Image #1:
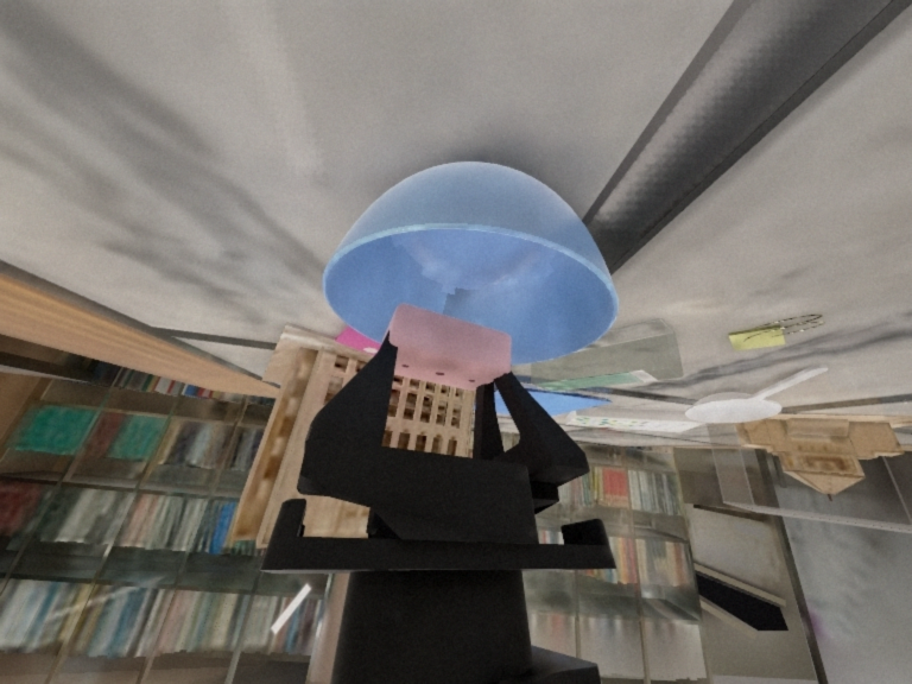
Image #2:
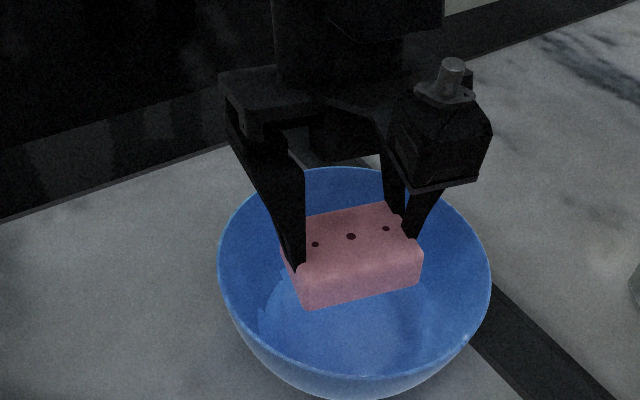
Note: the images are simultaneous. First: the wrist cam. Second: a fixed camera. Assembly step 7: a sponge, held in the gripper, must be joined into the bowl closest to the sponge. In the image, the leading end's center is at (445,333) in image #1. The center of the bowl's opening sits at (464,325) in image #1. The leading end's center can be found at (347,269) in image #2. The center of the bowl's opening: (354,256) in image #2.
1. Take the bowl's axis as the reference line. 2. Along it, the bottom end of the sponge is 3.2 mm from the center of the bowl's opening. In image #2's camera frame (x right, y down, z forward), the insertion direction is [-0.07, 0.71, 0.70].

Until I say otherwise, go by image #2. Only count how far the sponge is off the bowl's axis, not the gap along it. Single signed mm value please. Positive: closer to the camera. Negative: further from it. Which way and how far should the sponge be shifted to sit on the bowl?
-12

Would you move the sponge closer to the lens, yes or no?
No

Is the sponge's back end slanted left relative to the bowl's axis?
Yes

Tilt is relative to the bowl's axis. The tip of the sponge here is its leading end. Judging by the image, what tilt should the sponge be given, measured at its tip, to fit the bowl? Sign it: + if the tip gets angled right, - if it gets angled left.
-2°

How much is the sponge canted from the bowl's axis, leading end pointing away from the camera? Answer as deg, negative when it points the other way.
-3

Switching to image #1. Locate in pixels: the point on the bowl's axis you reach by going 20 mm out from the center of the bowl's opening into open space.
(461,359)

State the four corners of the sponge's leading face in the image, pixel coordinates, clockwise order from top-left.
(400,299), (511,332), (476,356), (385,333)

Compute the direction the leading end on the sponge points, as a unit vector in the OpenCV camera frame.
[0.10, -0.90, 0.42]

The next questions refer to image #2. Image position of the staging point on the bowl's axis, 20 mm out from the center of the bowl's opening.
(358,231)

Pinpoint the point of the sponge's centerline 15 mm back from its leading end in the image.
(349,249)

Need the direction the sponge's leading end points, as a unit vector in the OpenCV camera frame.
[-0.04, 0.75, 0.66]

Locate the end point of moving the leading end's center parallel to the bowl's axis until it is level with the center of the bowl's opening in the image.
(347,273)

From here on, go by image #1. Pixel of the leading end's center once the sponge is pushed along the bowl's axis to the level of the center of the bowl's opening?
(445,328)

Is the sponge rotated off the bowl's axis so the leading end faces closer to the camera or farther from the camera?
Farther
